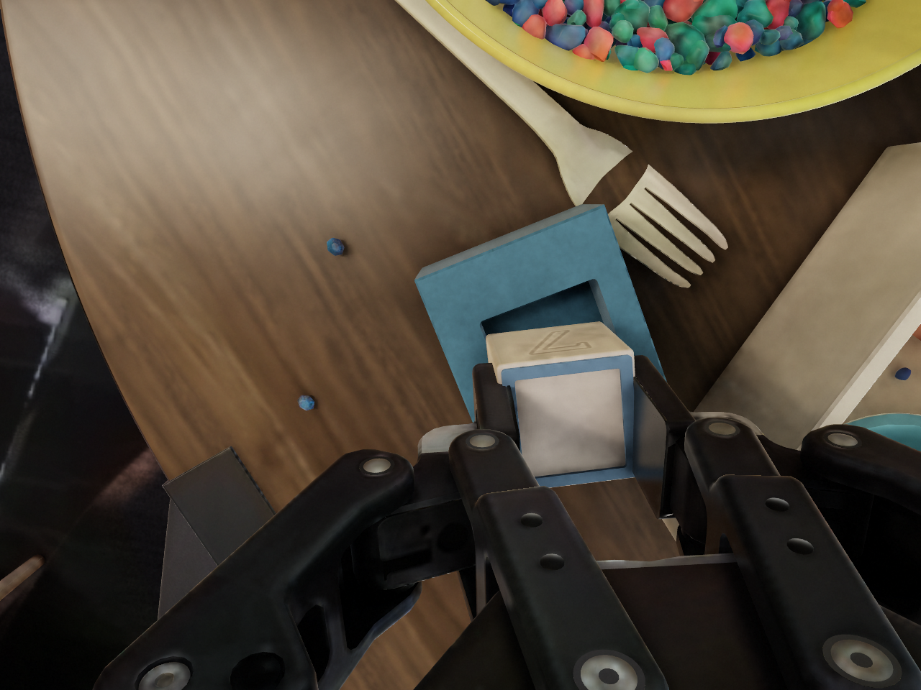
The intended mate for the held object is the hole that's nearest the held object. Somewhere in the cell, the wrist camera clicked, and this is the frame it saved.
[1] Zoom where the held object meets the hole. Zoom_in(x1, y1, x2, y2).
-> zoom_in(410, 230, 700, 520)
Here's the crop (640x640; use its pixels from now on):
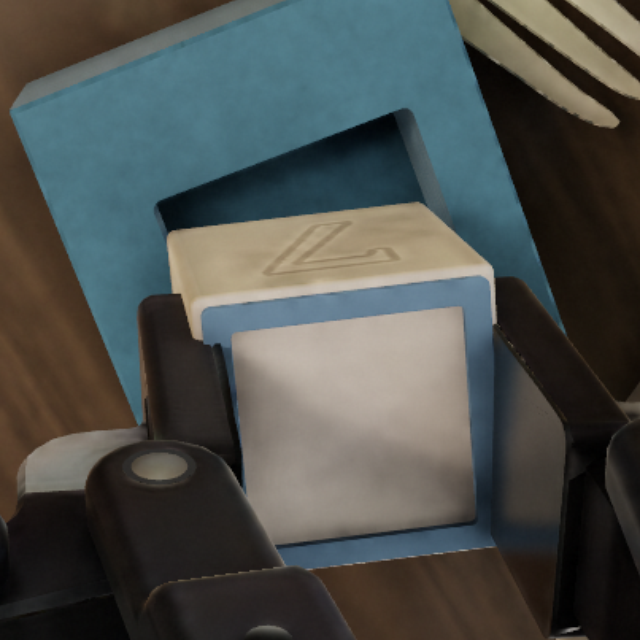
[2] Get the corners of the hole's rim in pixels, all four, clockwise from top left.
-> (150, 204), (409, 103), (501, 355), (248, 451)
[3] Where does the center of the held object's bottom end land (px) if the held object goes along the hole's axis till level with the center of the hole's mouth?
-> (295, 317)
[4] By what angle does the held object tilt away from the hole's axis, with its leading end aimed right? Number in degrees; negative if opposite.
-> -3.5
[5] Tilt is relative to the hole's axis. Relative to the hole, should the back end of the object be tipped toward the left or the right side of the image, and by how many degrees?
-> Toward the left side, 3.5 degrees
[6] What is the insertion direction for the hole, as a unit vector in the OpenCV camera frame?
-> [0.00, -0.19, 0.98]
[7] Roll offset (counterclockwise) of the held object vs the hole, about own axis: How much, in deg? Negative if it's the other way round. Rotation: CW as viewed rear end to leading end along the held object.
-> -15.0
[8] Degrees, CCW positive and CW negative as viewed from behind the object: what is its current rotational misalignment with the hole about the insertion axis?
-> -15.0°
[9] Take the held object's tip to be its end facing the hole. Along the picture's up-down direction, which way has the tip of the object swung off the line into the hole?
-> Upward
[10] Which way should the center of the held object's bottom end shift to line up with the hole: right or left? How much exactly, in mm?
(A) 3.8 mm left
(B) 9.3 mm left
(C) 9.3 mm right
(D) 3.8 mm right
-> D
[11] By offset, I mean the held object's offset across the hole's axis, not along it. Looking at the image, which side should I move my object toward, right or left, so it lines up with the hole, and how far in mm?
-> Right, 3.8 mm
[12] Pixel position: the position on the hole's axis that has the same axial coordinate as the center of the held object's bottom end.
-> (339, 300)
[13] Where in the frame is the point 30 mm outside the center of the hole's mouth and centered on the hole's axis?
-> (364, 341)
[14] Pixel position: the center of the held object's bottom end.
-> (305, 339)
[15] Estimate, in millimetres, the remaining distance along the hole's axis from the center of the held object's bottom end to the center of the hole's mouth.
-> Unclear when looking along the axis: probably 5 to 26 mm. A side view would help.
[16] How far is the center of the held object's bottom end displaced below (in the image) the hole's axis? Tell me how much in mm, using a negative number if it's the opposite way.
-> 4.6
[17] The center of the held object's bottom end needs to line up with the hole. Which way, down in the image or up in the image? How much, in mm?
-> Up, 4.6 mm
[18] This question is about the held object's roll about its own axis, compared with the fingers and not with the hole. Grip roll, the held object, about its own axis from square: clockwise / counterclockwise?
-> Counterclockwise
